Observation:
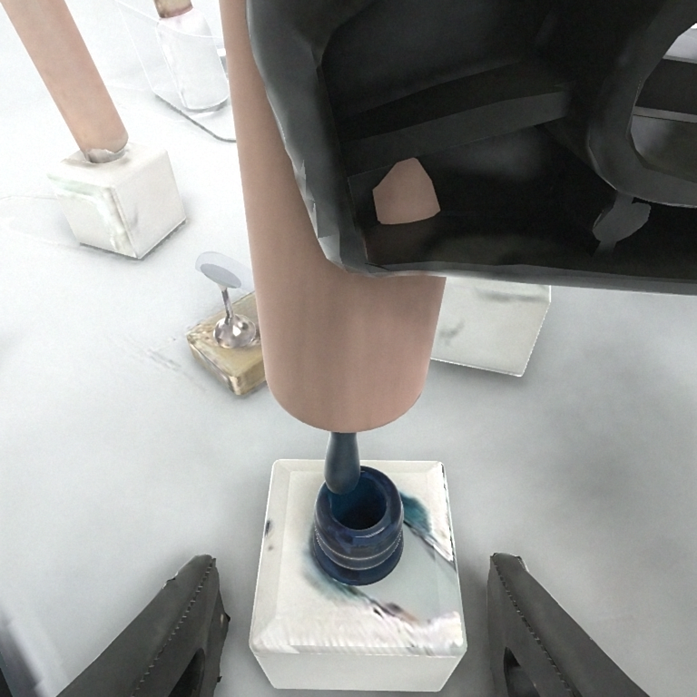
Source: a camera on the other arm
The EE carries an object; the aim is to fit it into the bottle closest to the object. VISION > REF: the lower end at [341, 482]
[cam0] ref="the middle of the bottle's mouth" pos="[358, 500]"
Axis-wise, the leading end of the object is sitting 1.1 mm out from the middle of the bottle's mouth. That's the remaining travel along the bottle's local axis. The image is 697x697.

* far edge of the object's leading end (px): [341, 467]
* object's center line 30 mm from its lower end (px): [347, 329]
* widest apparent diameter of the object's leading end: 33 px
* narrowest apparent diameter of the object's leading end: 30 px
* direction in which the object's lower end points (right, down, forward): [-0.03, 0.66, 0.75]
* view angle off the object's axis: 26.2°
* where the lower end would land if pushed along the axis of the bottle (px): [341, 486]
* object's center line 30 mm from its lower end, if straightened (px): [335, 321]
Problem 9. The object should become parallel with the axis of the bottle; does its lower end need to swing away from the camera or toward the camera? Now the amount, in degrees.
toward, 2.1°
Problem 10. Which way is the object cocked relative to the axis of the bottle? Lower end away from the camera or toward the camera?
away
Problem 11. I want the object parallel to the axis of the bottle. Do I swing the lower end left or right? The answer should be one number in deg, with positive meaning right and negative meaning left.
2.0
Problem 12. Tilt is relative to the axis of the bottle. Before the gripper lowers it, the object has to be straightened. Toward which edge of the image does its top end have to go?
Left
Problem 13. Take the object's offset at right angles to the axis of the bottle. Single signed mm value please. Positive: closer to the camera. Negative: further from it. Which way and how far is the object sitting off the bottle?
-2
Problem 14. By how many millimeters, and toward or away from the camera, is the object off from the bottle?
2 mm away from the camera.
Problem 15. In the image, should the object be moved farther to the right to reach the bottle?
Yes
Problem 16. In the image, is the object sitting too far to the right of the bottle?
No
